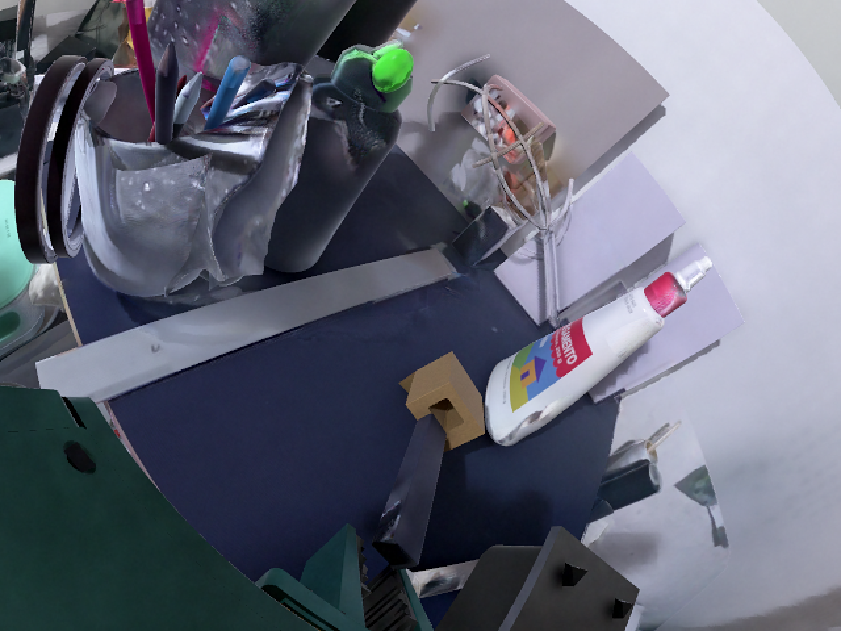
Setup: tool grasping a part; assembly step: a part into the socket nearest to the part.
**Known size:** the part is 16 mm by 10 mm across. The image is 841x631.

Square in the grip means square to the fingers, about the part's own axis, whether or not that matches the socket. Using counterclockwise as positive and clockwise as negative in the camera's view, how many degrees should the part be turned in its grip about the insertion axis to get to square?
+14°

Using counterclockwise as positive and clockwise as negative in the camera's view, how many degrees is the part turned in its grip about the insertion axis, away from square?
-14°

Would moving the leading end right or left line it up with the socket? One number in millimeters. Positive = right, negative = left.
6.6

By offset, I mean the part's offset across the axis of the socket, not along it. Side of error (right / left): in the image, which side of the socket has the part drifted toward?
Left

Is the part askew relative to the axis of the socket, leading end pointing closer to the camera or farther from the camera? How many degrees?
3 degrees farther

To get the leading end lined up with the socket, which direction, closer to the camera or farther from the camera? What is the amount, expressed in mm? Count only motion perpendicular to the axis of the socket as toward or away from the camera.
7.5 mm closer

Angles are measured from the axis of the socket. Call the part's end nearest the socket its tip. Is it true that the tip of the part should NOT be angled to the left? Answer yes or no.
no

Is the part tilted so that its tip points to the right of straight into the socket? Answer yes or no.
yes

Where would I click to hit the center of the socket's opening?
[446, 415]

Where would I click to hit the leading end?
[432, 426]

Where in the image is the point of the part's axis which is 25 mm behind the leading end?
[425, 452]

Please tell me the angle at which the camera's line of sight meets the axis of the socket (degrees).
32

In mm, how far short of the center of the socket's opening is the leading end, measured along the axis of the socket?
1.7 mm

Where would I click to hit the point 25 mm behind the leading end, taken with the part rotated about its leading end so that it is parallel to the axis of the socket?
[428, 454]

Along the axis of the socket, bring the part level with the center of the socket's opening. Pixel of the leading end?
[432, 425]
